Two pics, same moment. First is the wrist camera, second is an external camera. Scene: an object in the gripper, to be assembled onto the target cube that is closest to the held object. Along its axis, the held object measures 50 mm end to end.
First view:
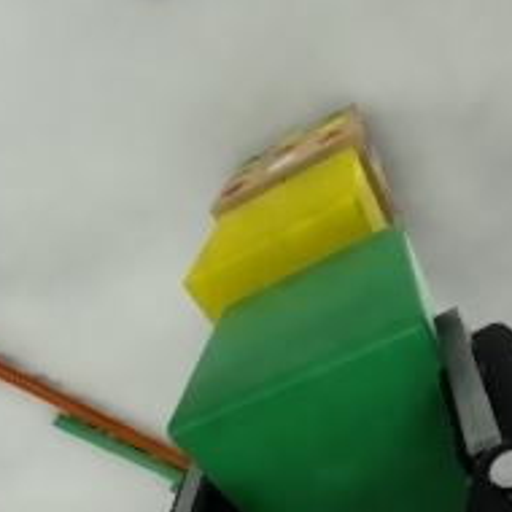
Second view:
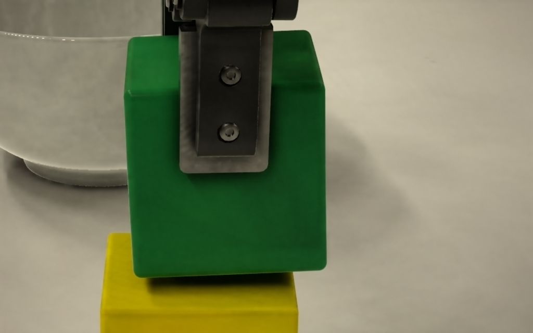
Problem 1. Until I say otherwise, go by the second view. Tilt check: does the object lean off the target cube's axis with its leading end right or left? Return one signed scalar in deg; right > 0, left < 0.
3
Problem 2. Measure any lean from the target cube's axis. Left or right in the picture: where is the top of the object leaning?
Left
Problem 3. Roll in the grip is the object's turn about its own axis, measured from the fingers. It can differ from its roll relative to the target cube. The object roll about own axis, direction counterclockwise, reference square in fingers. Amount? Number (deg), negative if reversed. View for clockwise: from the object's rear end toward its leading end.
-5
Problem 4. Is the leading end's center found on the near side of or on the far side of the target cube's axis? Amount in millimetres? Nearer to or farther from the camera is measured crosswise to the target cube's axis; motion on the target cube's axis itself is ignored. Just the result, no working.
7.9 mm to the far side
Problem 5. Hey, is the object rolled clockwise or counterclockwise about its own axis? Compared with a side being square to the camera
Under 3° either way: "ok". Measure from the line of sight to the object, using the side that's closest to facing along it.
ok
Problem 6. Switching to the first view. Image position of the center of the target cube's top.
(311, 323)
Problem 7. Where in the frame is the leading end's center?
(350, 344)
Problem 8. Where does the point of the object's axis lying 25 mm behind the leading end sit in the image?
(350, 399)
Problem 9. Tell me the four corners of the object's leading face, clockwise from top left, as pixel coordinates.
(221, 305), (399, 218), (467, 379), (313, 438)
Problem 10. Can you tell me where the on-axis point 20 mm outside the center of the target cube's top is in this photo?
(307, 365)
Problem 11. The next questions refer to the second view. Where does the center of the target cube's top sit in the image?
(198, 268)
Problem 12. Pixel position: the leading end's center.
(228, 239)
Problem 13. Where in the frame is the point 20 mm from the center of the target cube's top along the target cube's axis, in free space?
(199, 197)
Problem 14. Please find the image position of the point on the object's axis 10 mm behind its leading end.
(226, 204)
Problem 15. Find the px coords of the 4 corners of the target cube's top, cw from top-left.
(107, 230), (288, 231), (299, 309), (98, 309)
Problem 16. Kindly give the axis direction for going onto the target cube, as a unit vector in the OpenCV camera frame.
[-0.02, 0.93, 0.36]
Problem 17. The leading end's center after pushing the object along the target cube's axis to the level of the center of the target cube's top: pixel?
(227, 256)
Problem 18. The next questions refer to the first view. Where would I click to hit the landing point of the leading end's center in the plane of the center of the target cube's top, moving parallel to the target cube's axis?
(350, 334)
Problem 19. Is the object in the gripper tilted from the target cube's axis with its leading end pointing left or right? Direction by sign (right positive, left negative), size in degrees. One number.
1
